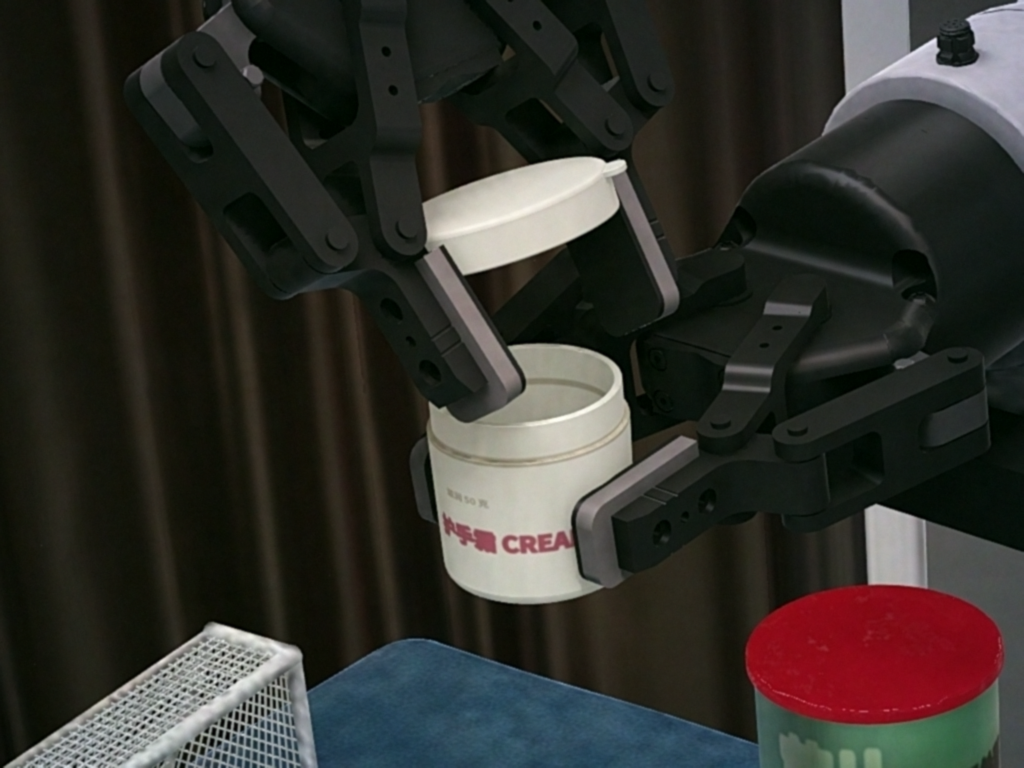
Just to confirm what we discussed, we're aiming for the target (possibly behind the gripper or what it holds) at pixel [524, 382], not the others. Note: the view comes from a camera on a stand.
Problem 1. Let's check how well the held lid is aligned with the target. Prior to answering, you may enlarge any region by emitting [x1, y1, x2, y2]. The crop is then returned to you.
[250, 140, 680, 570]
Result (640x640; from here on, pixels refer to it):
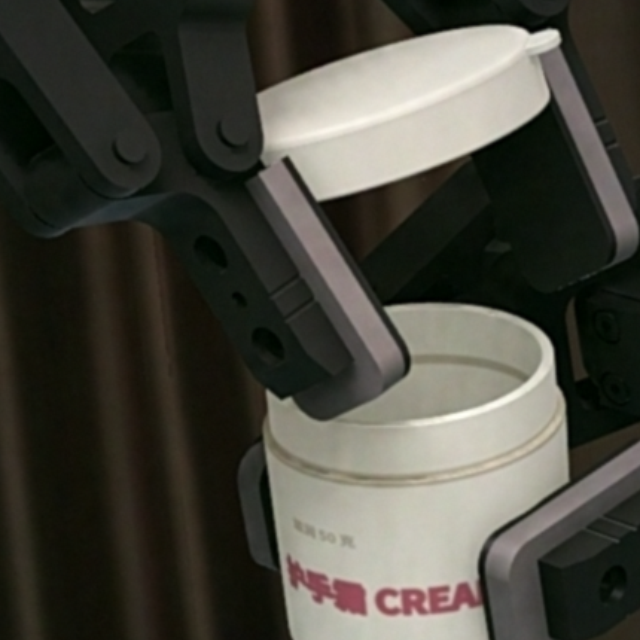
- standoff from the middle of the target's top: 36 mm
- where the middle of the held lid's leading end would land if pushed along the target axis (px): [405, 361]
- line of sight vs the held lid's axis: 79°
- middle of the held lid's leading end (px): [384, 147]

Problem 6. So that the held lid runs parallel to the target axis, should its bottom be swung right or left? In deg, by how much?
left, 12°

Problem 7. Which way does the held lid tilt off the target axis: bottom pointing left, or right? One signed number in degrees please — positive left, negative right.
-12
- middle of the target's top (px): [408, 361]

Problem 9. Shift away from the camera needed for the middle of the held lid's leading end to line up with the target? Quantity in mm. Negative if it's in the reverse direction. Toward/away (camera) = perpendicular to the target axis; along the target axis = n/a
0

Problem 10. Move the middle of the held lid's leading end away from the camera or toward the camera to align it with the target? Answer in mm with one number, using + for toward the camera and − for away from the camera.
0

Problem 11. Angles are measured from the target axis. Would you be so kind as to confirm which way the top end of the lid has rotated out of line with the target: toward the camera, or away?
Away
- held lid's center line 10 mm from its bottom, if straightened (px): [378, 86]
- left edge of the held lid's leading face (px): [218, 199]
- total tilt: 16°
